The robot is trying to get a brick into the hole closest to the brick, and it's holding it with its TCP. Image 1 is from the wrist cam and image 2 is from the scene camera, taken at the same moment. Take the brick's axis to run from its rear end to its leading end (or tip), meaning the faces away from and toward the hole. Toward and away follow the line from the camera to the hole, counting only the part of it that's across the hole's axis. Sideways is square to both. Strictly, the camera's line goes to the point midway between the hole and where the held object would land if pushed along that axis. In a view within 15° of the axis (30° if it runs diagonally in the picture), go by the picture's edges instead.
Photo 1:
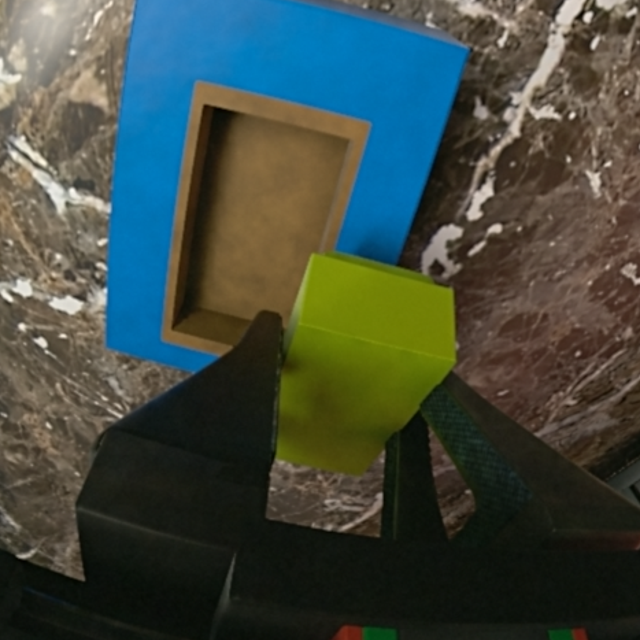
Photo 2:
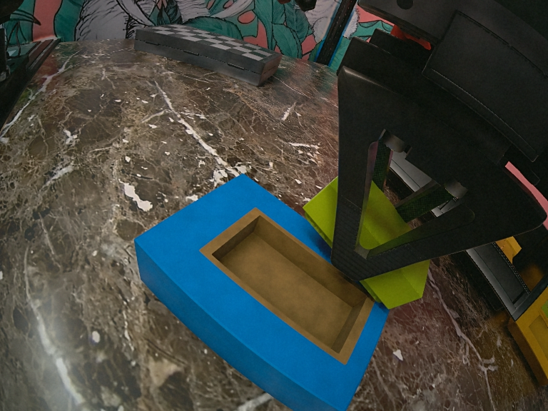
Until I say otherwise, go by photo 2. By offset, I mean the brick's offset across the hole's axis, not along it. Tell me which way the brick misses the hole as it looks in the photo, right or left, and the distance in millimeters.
Right, 11.4 millimeters

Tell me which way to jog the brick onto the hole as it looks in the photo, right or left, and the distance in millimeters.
Left, 11.4 millimeters

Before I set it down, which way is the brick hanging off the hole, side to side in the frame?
Right

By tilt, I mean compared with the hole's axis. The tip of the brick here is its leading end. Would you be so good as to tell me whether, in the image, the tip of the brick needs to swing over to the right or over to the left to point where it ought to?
It needs to swing 16° over to the right.

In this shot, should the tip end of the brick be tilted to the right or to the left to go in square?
It should be tilted to the right.

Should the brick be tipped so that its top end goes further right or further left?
left

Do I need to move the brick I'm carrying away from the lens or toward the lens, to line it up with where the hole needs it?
I need to move it toward the lens.

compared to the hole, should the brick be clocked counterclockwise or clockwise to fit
counterclockwise
